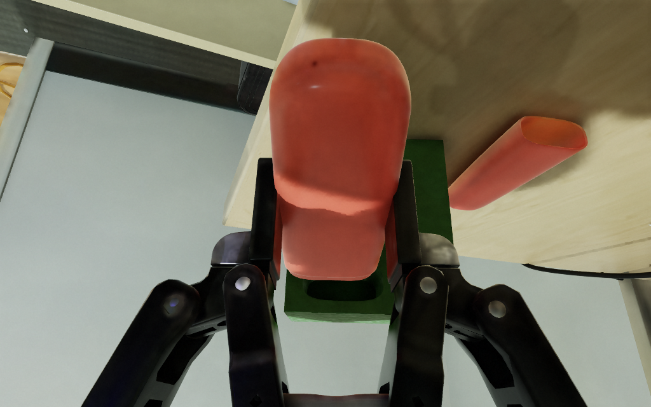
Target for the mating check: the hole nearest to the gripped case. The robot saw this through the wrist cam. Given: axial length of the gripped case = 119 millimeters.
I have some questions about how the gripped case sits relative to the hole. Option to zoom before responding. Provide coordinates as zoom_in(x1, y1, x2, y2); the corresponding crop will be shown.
zoom_in(170, 0, 560, 390)
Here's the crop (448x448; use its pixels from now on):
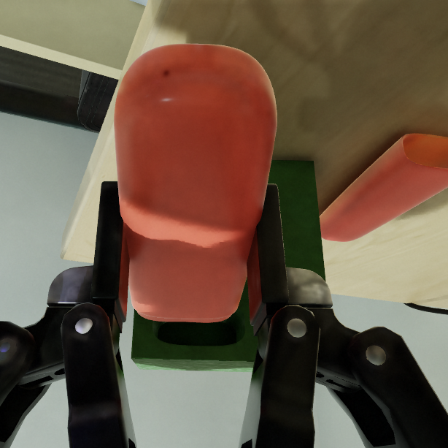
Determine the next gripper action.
Tilt the gripped case's tail end 9° down in the image, pivoting on its leading end. Shift the gripped case 6.7 mm right and 2.6 mm down in the image. Then push it straight in.
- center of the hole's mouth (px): (199, 323)
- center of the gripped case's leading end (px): (184, 302)
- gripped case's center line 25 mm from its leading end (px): (186, 274)
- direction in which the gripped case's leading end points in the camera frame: [-0.01, 0.53, 0.85]
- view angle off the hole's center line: 12°
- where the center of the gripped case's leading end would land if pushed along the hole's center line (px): (184, 318)
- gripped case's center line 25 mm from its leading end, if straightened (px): (184, 284)
